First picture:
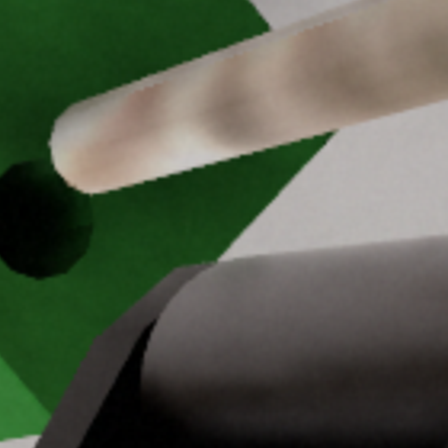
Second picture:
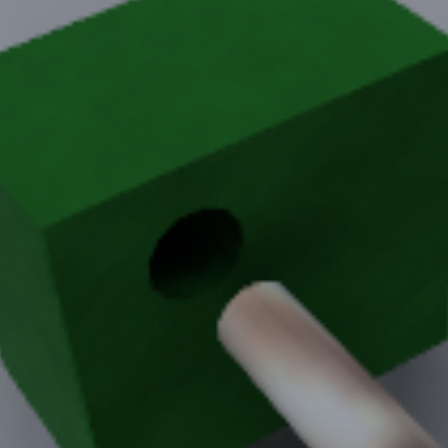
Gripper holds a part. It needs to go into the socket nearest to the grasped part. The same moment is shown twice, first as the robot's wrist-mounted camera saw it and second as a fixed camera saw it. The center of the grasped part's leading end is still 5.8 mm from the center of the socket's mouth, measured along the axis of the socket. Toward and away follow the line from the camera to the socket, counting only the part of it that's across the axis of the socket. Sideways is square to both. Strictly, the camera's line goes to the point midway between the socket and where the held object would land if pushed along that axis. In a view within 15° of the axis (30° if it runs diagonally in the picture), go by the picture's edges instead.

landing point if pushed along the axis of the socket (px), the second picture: (224, 284)
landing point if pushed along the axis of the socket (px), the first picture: (61, 156)
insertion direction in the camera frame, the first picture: [-0.66, 0.21, 0.72]
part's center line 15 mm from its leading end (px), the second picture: (336, 406)

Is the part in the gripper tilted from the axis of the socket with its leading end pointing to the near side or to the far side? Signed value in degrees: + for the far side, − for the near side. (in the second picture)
-1
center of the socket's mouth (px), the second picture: (196, 254)

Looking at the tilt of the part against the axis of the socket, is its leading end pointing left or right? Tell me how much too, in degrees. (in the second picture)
right, 1°
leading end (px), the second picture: (253, 315)
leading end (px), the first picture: (91, 147)
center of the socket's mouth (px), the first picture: (39, 218)
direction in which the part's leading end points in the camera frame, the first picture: [-0.67, 0.22, 0.71]
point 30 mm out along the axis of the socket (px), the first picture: (208, 171)

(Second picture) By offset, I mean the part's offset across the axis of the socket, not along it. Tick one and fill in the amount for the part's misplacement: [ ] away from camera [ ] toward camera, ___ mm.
Away from camera, 6 mm

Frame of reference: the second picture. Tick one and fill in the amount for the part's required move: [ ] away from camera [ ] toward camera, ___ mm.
Toward camera, 6 mm
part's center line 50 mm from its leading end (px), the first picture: (412, 45)

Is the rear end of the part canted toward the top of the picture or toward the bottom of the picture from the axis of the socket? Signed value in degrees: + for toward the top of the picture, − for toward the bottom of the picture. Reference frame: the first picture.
0
